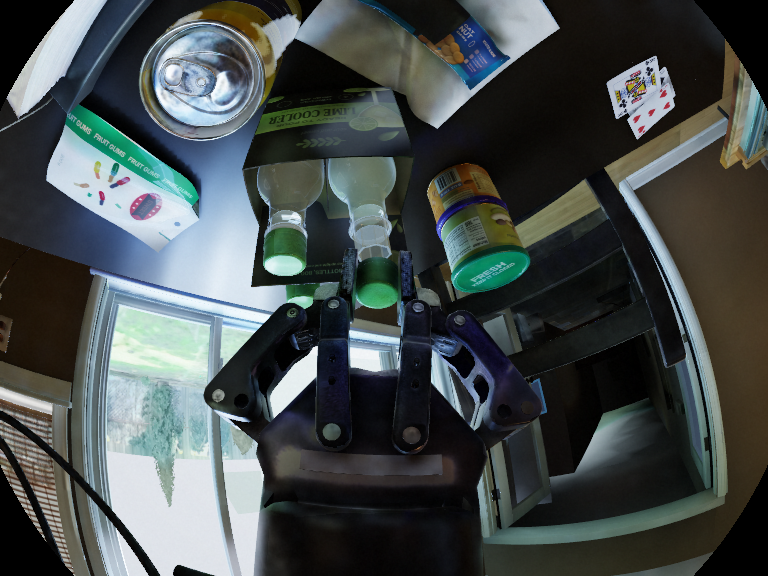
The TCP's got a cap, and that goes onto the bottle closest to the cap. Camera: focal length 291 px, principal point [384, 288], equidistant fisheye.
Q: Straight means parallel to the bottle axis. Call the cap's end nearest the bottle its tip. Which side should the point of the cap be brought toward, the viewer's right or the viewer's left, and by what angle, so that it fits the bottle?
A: The viewer's left, 7.8°

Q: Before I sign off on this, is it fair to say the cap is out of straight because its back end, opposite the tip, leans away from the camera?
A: No

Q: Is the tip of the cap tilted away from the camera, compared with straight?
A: Yes

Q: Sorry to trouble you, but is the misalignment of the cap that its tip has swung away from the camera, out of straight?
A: Yes

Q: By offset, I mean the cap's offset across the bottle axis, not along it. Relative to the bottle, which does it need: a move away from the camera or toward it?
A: toward

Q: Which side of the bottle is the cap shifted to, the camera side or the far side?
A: The far side, 8.2 mm.
